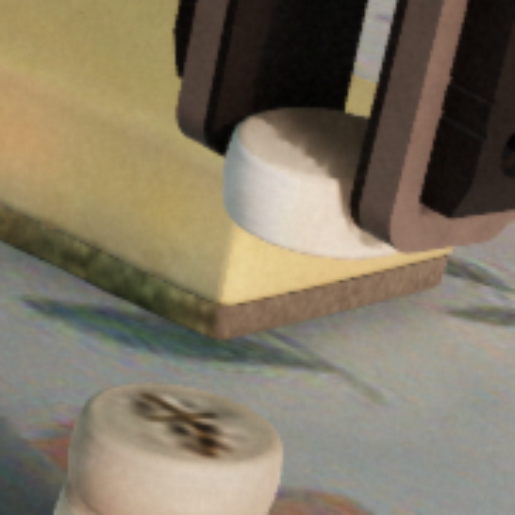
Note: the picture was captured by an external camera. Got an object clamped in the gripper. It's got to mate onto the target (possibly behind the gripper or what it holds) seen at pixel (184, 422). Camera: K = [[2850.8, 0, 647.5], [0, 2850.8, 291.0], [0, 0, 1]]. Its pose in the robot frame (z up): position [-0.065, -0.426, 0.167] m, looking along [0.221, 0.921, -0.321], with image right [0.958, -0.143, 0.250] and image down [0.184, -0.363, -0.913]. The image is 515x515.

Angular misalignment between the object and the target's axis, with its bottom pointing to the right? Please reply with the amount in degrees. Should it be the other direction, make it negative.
+3.5
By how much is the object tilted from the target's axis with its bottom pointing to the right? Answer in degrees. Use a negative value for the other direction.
+3.5
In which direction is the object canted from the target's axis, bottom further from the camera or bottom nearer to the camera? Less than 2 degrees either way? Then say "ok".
further
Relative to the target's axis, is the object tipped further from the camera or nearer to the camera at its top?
nearer
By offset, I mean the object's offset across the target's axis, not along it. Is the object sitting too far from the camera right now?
Yes
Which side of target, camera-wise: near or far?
Far.
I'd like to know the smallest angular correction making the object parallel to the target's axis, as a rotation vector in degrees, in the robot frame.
[-4, 4, 0]
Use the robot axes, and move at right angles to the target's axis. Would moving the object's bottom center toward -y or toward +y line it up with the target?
-y
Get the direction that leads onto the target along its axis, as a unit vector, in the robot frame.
[0.00, 0.00, -1.00]
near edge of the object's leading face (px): (315, 260)
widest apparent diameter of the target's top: 203 px
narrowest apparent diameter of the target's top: 80 px
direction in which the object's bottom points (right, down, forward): [-0.19, 0.90, 0.40]
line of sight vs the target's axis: 66.5 degrees
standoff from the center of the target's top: 24.3 mm
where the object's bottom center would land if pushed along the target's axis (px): (279, 404)
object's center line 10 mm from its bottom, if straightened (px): (340, 142)
